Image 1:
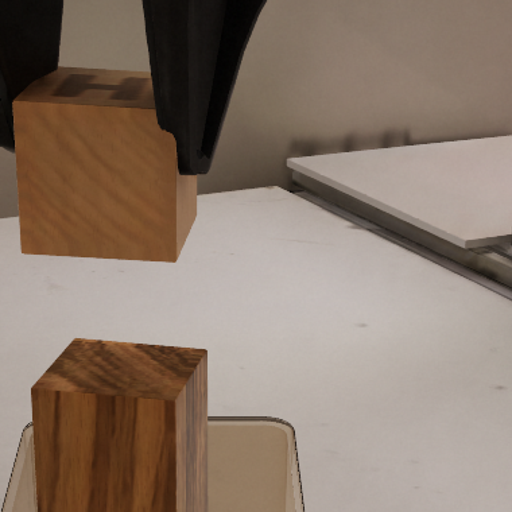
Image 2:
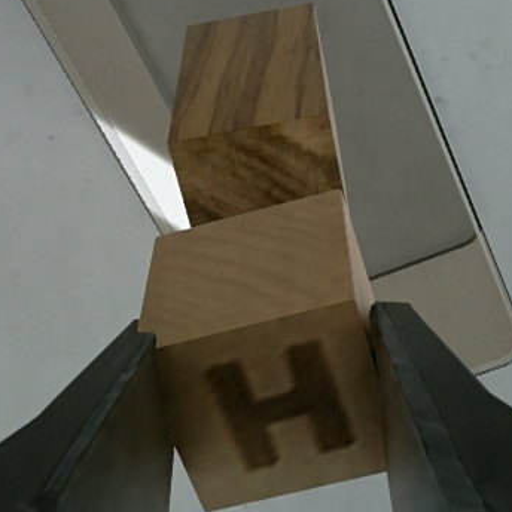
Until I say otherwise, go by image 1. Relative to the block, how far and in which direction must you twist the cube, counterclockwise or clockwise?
Twist it 6° clockwise.
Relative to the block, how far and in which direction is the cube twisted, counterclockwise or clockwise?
It's twisted 6° counterclockwise.
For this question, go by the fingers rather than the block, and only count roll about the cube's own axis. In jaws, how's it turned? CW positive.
-13°
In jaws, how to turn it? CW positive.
+13°
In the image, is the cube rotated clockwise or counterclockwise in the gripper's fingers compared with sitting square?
counterclockwise
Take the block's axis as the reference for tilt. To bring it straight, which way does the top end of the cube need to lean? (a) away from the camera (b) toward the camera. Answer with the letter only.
a
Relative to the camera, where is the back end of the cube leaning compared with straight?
Toward the camera
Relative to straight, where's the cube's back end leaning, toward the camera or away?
It's leaning toward the camera.
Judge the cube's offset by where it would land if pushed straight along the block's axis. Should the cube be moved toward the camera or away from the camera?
toward the camera
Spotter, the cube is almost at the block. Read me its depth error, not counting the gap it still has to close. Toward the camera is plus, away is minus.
-1.1 mm
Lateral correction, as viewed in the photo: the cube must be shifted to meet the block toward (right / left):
Right
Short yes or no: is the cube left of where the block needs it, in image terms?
Yes
